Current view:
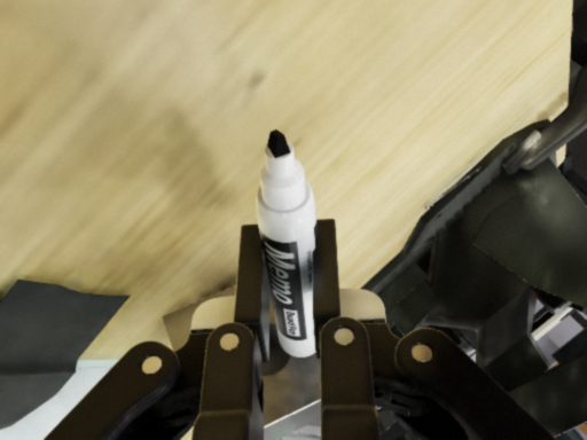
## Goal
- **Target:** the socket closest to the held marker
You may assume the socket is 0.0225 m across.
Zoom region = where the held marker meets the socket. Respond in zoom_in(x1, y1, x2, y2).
zoom_in(190, 210, 400, 420)
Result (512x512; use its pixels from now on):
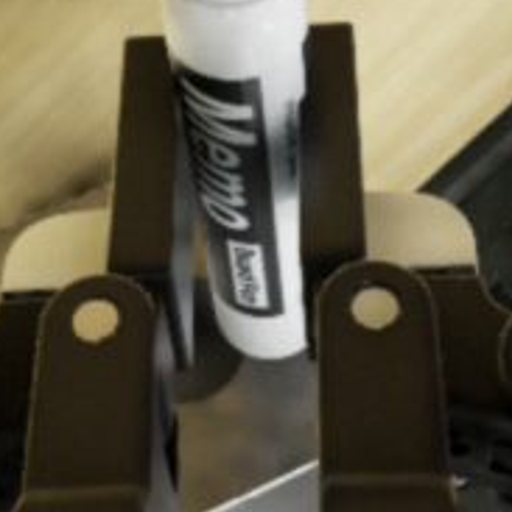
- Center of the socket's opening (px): (181, 337)
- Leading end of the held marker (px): (270, 308)
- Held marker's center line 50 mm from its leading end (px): (252, 157)
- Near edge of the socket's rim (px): (193, 402)
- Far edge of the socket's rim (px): (170, 276)
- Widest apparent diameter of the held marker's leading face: 110 px
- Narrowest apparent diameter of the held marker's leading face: 102 px
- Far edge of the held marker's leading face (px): (259, 259)
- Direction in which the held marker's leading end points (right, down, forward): [0.06, 0.59, 0.80]
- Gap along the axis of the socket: 8 mm
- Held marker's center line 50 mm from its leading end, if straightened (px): (258, 184)
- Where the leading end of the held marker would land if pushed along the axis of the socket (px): (272, 322)

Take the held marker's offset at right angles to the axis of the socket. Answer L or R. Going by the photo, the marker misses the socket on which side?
R

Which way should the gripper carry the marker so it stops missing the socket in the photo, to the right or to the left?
It should carry it to the left.

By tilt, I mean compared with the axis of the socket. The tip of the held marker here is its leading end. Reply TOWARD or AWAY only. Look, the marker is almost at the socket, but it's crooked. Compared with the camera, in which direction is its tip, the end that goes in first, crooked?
TOWARD

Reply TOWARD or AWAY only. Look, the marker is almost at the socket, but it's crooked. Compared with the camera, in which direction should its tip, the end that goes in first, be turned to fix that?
AWAY
